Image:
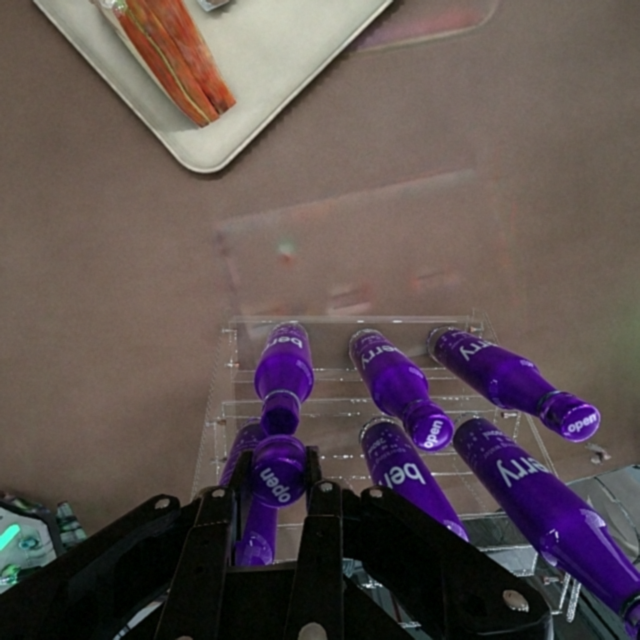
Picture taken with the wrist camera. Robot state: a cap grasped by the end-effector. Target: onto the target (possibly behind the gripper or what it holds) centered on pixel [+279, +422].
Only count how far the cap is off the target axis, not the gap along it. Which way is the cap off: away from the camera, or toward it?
away
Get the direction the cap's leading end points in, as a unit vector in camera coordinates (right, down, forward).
[-0.07, -0.19, 0.98]
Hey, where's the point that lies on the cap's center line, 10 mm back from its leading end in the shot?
(279, 472)
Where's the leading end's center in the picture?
(280, 459)
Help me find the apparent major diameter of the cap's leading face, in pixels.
56
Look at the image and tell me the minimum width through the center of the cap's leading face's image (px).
50
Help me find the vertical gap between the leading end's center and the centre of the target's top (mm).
28
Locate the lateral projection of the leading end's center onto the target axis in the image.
(276, 452)
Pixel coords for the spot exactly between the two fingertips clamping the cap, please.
(280, 466)
